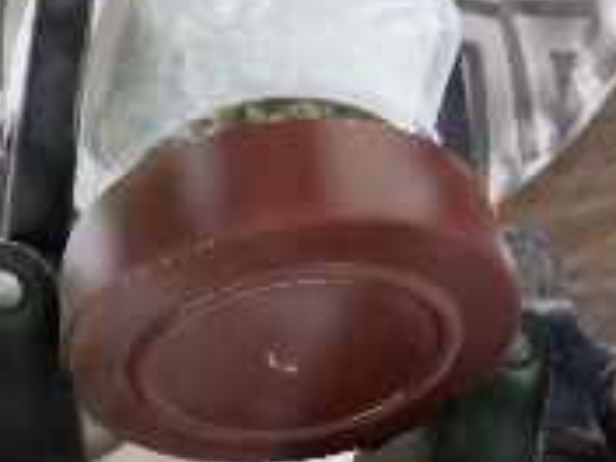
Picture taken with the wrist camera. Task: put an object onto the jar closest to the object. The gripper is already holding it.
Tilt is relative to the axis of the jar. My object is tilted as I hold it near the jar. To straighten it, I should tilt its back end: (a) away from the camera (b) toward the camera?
b
